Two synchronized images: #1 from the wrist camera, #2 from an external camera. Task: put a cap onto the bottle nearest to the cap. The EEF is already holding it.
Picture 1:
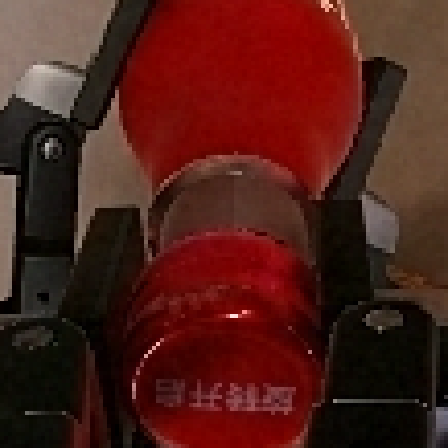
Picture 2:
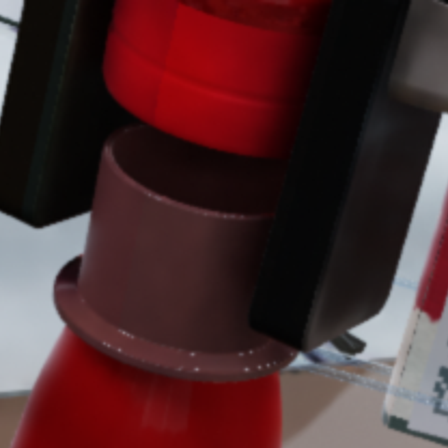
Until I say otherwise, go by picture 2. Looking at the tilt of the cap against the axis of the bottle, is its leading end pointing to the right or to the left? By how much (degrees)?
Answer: 0 degrees
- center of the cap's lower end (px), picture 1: [228, 312]
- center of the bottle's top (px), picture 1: [232, 294]
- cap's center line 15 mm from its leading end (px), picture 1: [225, 376]
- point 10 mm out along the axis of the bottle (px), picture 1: [231, 333]
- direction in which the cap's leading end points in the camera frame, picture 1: [-0.01, -0.29, 0.96]
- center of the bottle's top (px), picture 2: [211, 166]
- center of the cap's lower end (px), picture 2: [231, 100]
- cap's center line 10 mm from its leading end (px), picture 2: [250, 13]
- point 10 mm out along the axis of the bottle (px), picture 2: [230, 81]
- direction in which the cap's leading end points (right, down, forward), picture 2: [-0.24, 0.83, 0.51]
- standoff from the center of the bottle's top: 7.2 mm
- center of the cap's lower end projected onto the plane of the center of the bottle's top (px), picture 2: [217, 161]
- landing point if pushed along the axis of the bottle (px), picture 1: [229, 284]

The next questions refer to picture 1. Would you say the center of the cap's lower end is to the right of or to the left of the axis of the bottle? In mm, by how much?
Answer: left, 0.5 mm
